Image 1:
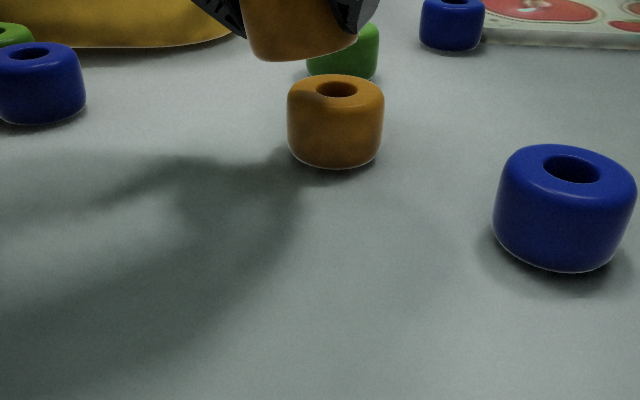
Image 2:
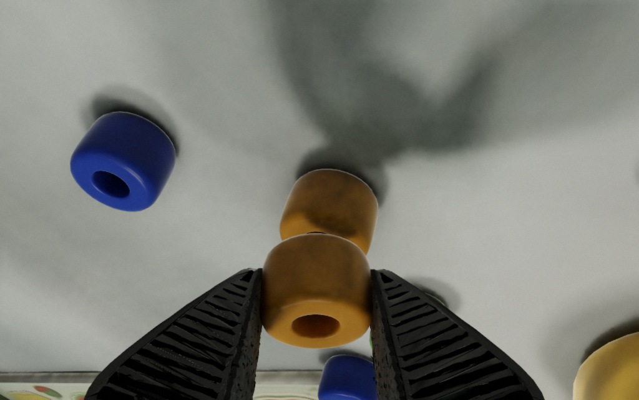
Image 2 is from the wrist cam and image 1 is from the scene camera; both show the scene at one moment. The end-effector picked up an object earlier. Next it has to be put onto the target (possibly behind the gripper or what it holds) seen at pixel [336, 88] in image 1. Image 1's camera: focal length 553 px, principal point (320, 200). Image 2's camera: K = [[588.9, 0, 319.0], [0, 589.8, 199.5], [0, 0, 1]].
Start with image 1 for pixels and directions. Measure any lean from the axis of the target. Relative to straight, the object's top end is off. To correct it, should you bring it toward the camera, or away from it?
toward

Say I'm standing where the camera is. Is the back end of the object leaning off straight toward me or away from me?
Away

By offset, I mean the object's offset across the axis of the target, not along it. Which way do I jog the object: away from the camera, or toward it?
away

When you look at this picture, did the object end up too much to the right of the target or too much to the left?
left

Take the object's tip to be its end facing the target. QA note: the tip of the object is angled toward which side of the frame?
Right

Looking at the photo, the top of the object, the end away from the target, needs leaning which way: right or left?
right

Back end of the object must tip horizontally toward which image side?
Right
